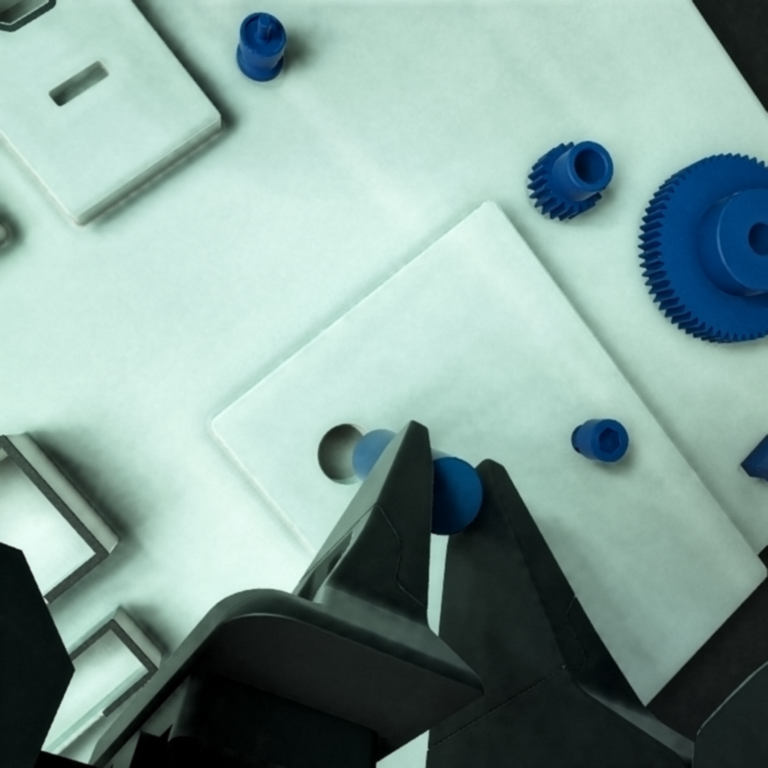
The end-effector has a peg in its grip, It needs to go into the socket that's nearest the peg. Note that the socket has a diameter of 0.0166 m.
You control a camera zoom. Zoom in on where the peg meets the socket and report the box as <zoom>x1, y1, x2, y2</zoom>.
<zoom>280, 330, 480, 530</zoom>
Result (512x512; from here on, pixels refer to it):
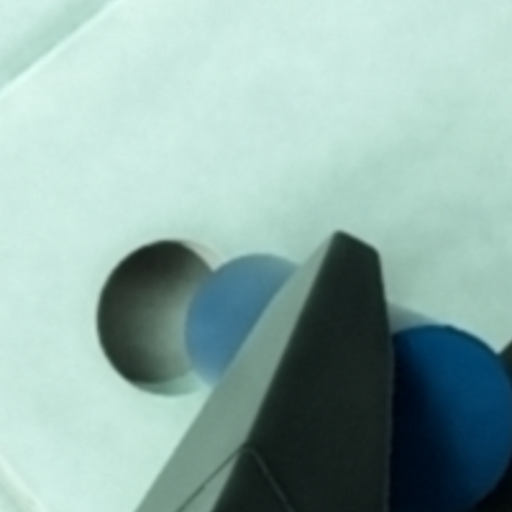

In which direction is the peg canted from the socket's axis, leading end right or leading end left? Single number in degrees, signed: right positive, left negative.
-2.7

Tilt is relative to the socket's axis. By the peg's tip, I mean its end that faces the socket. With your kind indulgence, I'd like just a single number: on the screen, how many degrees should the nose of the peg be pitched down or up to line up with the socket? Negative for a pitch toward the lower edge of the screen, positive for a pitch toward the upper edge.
-5.3°

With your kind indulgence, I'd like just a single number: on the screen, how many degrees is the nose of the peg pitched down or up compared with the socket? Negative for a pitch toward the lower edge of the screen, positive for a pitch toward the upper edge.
+5.3°
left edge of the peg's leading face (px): x=183, y=330
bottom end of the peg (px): x=257, y=328
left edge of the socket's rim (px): x=97, y=318

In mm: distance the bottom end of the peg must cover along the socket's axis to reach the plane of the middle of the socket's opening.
Hard to tell from nearly end-on: probably 1 to 22 mm. A look from the side would help.
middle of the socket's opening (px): x=174, y=317
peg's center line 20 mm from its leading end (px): x=316, y=362
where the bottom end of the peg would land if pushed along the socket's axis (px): x=233, y=322

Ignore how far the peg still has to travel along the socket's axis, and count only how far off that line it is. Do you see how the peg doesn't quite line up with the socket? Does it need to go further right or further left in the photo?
It needs to go further left.

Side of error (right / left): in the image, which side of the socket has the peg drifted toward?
Right

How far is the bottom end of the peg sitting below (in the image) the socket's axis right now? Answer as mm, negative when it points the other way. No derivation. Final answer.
0.6
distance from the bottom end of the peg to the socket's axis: 6.5 mm
